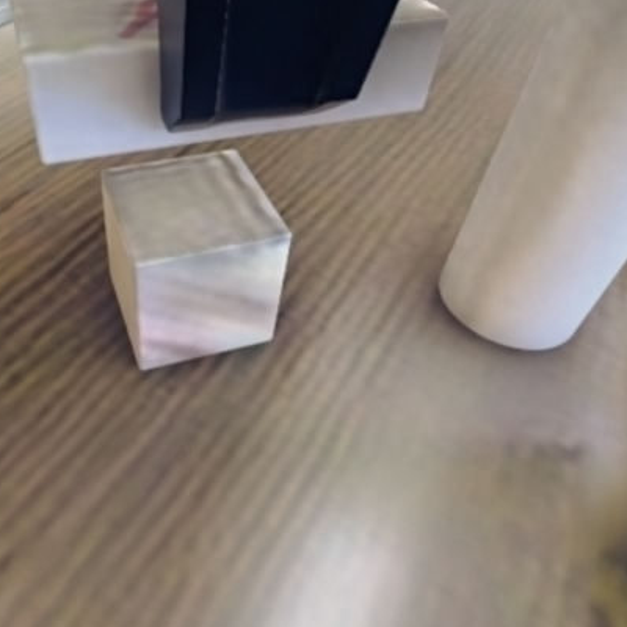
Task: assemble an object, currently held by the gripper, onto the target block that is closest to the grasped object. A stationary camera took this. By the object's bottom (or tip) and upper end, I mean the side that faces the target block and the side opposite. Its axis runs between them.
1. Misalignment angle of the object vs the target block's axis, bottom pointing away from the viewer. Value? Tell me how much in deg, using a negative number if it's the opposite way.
-1.5

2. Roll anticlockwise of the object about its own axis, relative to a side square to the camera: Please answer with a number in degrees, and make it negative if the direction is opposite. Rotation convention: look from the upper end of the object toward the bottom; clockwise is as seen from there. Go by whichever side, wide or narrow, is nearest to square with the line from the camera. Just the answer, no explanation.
19.5

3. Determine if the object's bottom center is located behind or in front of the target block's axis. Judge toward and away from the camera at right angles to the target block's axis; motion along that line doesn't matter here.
behind

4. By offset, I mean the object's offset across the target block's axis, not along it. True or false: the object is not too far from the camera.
False

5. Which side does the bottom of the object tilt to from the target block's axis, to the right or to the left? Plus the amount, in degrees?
right, 0.7°
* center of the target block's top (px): [190, 198]
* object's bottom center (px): [217, 93]
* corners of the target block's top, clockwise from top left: [98, 167], [236, 146], [294, 234], [131, 265]
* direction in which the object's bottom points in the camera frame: [-0.02, 0.74, 0.68]
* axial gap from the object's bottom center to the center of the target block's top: 19.4 mm
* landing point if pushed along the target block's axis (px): [212, 190]
